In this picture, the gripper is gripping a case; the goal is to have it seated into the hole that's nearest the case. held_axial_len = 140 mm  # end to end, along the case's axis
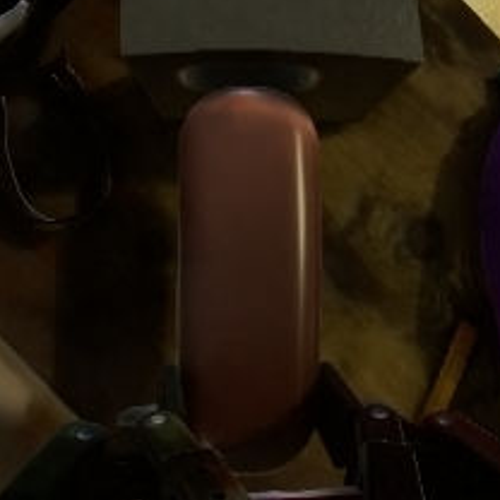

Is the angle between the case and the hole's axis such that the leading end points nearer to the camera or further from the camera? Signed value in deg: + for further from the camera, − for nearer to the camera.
7

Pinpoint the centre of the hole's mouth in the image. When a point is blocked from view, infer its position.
(248, 78)

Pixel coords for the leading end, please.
(247, 93)

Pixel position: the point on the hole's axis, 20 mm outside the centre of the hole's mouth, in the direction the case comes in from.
(249, 124)

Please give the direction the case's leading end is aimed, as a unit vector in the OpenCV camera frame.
[0.01, -1.00, -0.10]

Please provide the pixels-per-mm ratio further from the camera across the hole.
0.8

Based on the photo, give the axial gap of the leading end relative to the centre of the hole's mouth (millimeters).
11.0 mm

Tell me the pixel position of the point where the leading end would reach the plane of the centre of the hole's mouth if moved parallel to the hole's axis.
(246, 66)

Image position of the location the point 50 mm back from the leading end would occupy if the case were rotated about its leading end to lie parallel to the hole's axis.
(249, 224)

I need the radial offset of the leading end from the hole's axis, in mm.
14.0 mm
